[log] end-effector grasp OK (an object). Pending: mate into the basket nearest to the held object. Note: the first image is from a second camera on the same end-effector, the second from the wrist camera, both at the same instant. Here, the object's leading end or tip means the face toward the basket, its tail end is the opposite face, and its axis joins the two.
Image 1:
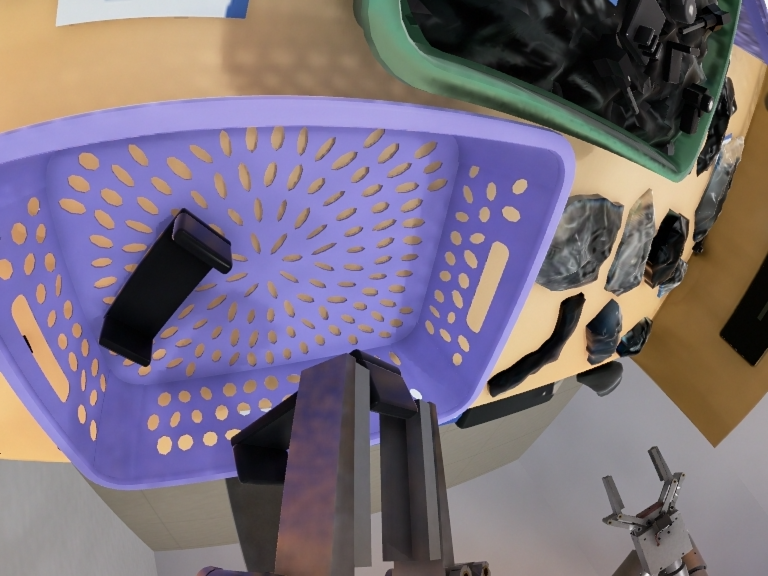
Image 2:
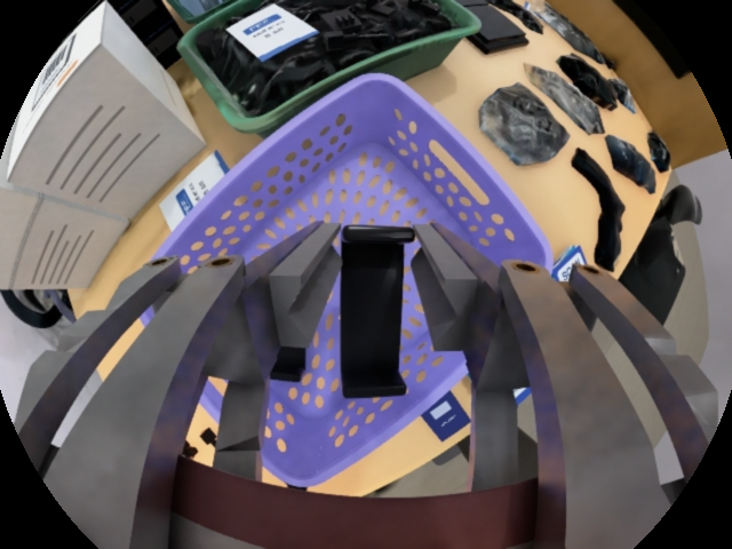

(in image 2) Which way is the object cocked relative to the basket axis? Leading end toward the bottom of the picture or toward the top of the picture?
Up
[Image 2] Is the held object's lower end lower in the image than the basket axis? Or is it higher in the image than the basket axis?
Lower
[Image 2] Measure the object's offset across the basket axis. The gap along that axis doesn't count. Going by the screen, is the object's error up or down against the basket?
The error is down on the screen.
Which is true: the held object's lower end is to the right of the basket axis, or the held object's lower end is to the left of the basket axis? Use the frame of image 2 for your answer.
Right
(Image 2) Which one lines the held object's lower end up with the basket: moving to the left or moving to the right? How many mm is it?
Left, 19.5 mm
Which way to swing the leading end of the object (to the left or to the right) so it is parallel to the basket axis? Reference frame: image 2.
Right
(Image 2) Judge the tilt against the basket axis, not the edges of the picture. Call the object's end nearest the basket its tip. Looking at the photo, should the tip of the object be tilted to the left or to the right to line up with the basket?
To the right.
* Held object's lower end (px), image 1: (309, 406)
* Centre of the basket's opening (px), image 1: (289, 358)
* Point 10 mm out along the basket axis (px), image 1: (296, 377)
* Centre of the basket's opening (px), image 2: (331, 280)
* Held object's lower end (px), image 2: (370, 307)
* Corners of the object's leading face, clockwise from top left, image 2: (340, 228), (402, 230), (396, 376), (340, 378)
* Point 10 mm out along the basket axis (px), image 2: (330, 280)
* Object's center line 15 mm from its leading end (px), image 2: (375, 315)
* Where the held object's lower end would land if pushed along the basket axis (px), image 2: (369, 306)
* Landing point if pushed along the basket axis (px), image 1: (304, 392)
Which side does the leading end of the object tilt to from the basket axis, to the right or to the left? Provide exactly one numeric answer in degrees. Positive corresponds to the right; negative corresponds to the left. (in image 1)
2.2
